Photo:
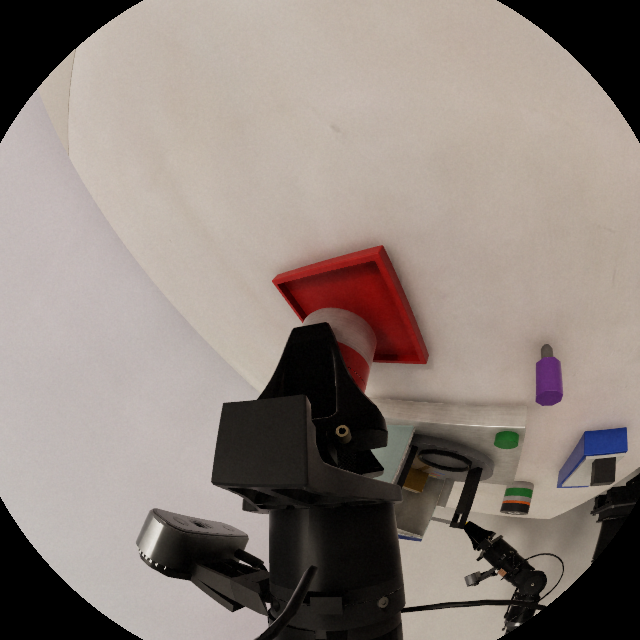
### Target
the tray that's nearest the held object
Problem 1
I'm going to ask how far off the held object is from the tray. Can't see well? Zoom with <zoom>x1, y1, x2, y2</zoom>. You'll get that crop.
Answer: <zoom>170, 180, 410, 420</zoom>
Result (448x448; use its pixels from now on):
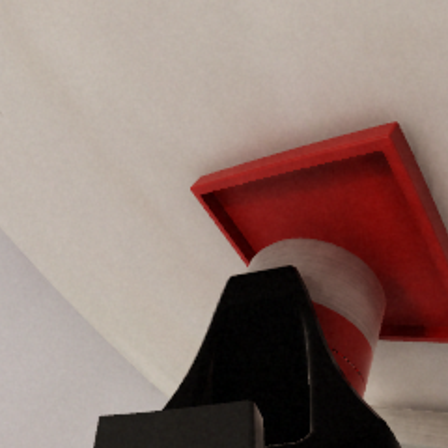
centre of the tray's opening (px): [331, 265]
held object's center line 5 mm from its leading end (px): [313, 297]
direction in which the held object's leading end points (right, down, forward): [0.31, -0.70, 0.64]
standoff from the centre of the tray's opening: 8 mm
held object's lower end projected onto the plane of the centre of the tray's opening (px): [326, 272]
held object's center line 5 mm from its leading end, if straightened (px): [311, 297]
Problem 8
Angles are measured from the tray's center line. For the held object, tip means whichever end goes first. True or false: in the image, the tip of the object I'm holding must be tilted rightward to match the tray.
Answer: True
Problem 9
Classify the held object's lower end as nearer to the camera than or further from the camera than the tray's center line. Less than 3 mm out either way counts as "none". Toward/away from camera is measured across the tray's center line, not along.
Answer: further
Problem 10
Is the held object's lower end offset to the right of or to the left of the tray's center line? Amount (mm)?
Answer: 0 mm
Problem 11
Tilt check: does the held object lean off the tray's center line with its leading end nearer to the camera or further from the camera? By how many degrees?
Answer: 6° further
